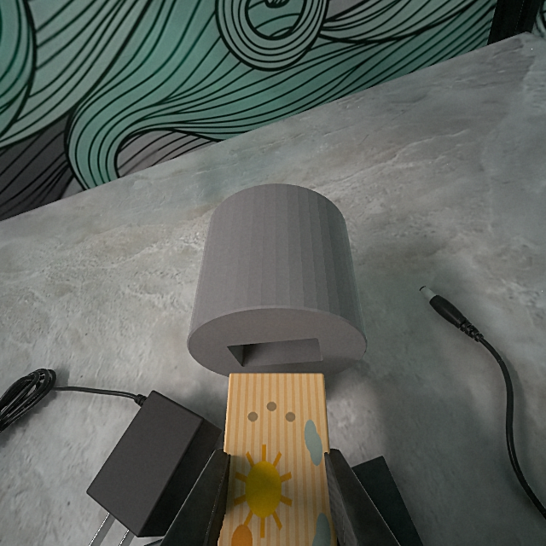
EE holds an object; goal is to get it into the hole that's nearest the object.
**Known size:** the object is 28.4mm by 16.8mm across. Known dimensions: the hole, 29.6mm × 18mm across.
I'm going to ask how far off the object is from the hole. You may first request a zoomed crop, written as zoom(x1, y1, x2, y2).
zoom(120, 266, 400, 546)
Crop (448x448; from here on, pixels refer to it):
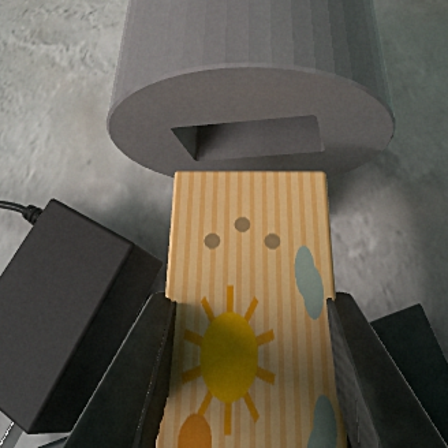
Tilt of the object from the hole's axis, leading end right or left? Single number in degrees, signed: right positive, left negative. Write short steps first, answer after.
Leading end at [250, 182]
30 mm back along its center line: [250, 362]
If it were straight, that would be at [249, 361]
The difference has a component of 0.5 px right
At about 5.97 px/mm, that's 0.5 / 5.97 = 0.1 mm
Its back end leans asin(0.1 / 30) = 0° that way
=> 0
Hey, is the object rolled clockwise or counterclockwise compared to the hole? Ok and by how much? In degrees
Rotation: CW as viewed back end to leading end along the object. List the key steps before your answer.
Across its leading end, its midline runs from [179, 181] to [321, 182]
Matched to the hole, that would run from [182, 185] to [321, 178]
So it's rolled about 12° clockwise
=> clockwise, 12°
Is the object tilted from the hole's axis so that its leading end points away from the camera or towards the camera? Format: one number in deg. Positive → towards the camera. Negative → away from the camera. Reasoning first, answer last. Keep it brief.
If it were straight, the object would be seen about 70° from end-on
It's seen about 75° from end-on
Its back end leans 75 - 70 = 5° away from the camera, so its leading end points towards the camera
=> 5
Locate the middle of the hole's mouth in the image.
[250, 140]
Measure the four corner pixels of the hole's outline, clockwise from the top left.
[169, 127], [315, 114], [325, 151], [195, 161]
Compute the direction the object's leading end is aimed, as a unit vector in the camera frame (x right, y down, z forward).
[0.01, -0.84, 0.54]
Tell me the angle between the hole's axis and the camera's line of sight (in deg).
66°
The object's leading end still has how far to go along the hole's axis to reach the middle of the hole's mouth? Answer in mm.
9.0 mm
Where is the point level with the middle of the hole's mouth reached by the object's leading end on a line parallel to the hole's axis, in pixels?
[250, 139]
